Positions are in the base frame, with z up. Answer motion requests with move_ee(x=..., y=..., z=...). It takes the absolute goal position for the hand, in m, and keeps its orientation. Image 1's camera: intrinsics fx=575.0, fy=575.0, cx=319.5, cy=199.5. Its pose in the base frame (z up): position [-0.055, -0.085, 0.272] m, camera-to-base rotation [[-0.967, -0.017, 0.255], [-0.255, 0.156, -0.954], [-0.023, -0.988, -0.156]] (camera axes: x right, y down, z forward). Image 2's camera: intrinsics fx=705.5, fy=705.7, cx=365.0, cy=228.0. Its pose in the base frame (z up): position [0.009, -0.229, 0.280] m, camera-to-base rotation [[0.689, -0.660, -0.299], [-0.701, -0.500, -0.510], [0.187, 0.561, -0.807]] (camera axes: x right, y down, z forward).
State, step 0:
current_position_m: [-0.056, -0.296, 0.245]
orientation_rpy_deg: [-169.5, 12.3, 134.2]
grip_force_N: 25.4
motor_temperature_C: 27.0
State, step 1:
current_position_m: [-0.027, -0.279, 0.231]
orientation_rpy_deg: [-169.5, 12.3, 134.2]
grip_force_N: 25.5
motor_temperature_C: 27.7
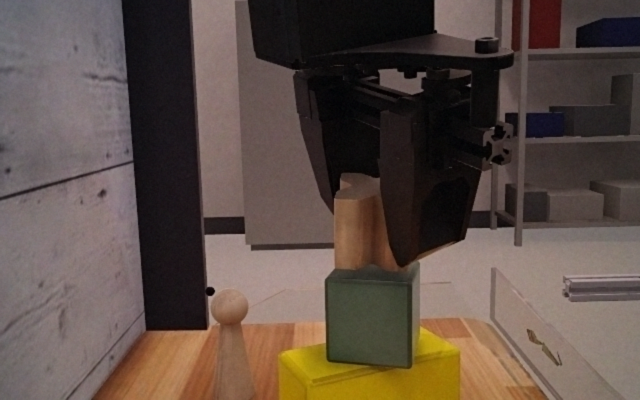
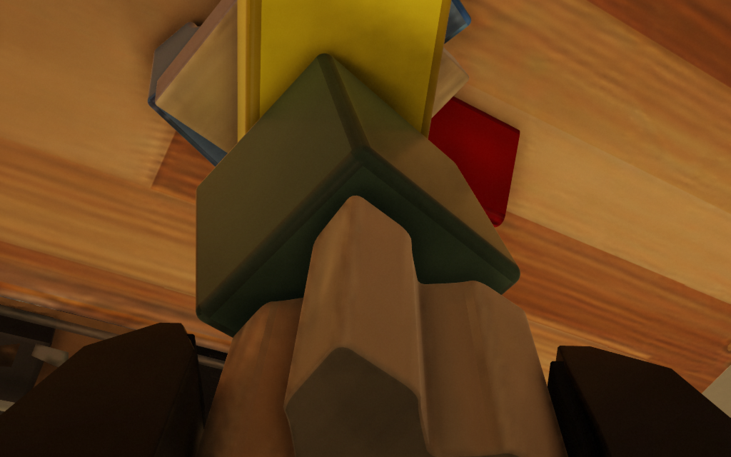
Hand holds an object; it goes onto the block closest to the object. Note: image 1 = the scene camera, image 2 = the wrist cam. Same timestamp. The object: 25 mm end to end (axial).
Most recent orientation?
[-169.5, 12.3, 134.2]
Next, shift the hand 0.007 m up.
move_ee(x=-0.027, y=-0.279, z=0.238)
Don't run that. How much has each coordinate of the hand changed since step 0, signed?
[0.029, 0.017, -0.014]
